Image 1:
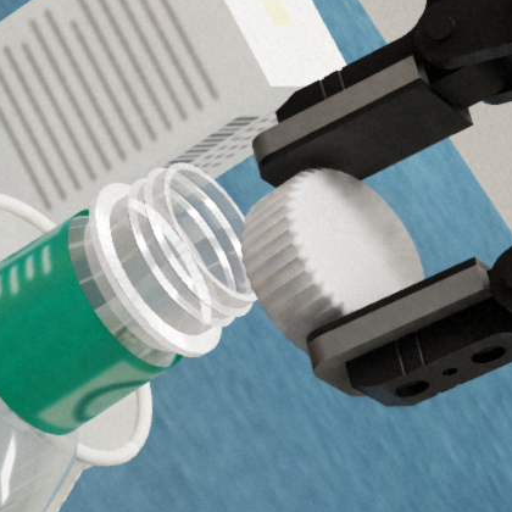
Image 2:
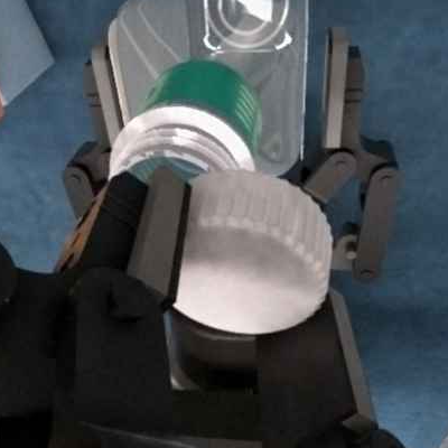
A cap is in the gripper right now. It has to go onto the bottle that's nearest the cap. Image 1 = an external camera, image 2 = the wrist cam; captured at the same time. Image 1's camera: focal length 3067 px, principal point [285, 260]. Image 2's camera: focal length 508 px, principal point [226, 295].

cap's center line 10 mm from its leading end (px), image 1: [347, 257]
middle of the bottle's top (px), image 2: [171, 210]
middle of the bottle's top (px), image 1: [216, 231]
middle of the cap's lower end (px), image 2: [245, 236]
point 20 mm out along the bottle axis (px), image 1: [298, 178]
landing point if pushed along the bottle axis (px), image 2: [249, 212]
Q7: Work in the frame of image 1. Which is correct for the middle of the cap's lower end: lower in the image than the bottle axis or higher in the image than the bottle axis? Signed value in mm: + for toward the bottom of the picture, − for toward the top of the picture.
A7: +17.8
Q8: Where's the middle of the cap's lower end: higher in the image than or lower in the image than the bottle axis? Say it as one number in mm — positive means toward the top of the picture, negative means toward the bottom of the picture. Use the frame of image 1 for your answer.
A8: -17.8
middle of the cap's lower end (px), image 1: [310, 282]
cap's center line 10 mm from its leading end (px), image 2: [237, 271]
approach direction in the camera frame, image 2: [0.12, -0.67, 0.73]
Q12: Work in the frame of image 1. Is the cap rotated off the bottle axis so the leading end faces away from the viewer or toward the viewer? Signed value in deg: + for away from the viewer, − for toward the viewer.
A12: +11.2
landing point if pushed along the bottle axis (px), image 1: [272, 306]
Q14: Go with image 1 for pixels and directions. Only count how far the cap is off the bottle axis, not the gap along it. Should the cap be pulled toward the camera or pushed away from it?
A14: pulled
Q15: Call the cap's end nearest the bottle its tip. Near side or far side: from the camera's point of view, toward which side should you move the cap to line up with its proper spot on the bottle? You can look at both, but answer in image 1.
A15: Near side
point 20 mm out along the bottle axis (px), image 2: [152, 263]
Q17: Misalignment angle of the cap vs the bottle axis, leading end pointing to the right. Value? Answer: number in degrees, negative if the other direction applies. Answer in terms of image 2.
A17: +1.2
